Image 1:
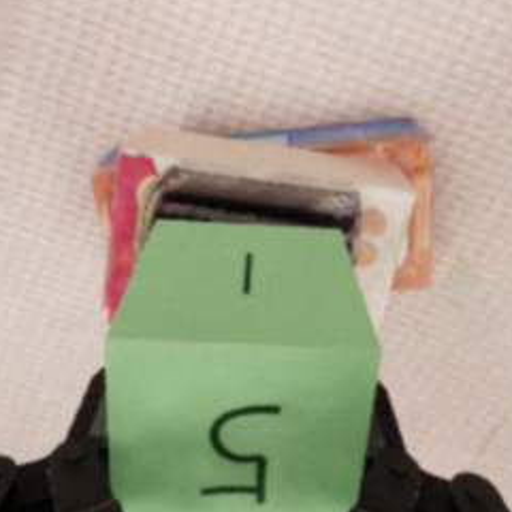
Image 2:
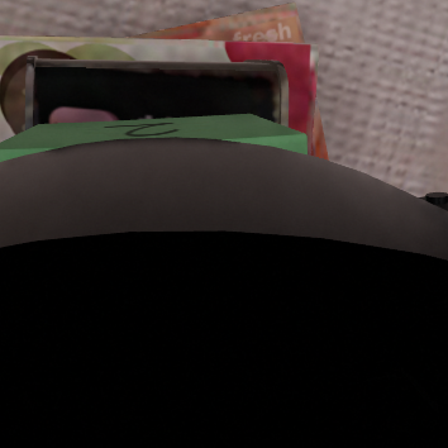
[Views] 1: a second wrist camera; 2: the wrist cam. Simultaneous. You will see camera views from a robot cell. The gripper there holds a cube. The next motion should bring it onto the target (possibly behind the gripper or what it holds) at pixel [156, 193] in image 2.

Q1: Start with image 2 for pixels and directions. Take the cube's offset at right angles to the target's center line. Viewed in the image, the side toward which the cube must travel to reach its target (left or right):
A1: Right
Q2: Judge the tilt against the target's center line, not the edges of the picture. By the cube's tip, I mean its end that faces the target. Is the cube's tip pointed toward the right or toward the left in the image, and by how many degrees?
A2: Toward the right, 3°
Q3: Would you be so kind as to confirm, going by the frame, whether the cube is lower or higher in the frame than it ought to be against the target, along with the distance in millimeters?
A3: Lower, 8.8 mm
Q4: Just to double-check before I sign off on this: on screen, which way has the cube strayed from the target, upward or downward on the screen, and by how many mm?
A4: Downward, 8.8 mm
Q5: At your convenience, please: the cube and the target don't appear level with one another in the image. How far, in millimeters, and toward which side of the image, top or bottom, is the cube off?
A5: Toward the bottom, 8.8 mm
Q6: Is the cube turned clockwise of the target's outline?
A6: No.
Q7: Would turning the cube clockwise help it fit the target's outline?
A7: Yes.
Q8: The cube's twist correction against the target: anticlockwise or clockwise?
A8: The twist correction is clockwise.
